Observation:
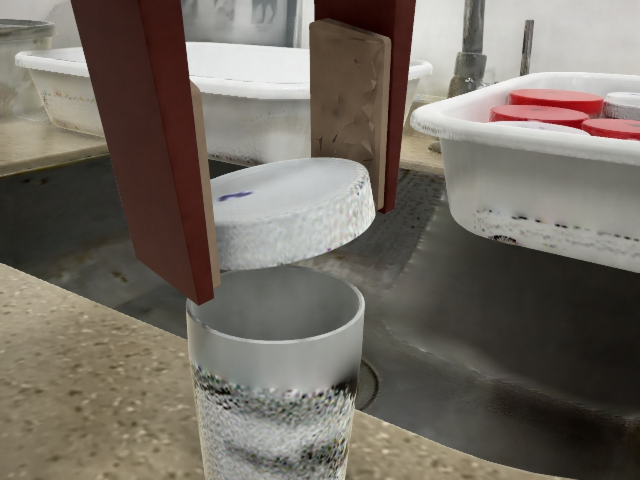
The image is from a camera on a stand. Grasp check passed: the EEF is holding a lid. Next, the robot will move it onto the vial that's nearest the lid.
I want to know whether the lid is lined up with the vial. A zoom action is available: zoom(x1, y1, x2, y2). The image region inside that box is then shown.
zoom(70, 100, 440, 470)
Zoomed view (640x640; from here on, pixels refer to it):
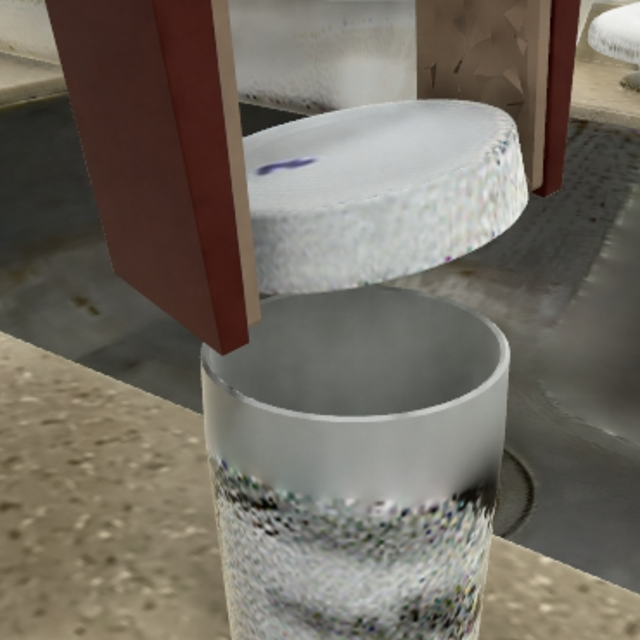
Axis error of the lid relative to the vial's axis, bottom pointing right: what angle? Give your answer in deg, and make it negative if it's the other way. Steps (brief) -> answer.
Bottom at [359, 222]
10 mm back along its center line: [343, 147]
If it were straight, that would be at [360, 145]
The difference has a component of 16.3 px left
At about 8.18 px/mm, that's 16.3 / 8.18 = 2.0 mm
Its upper end leans asin(2.0 / 10) = 12° that way, so its bottom points right
Final answer: 12
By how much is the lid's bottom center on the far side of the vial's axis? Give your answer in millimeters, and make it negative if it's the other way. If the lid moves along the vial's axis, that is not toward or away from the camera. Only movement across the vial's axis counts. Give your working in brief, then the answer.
Bottom at [359, 222], vial at [356, 342]
Gap along the axis ≈ 14.6 mm
Pushed straight on, it lands at [359, 328]
Its miss has a component of 13.9 px farther from the camera
Scale that way ≈ 3.33 px/mm
Offset = 13.9 / 3.33 = 4.2 mm
Final answer: 4.2
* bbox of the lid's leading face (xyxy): [191, 165, 528, 296]
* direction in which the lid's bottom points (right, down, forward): [0.17, 0.92, 0.35]
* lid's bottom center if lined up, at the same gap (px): [357, 234]
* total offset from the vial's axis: 4.2 mm
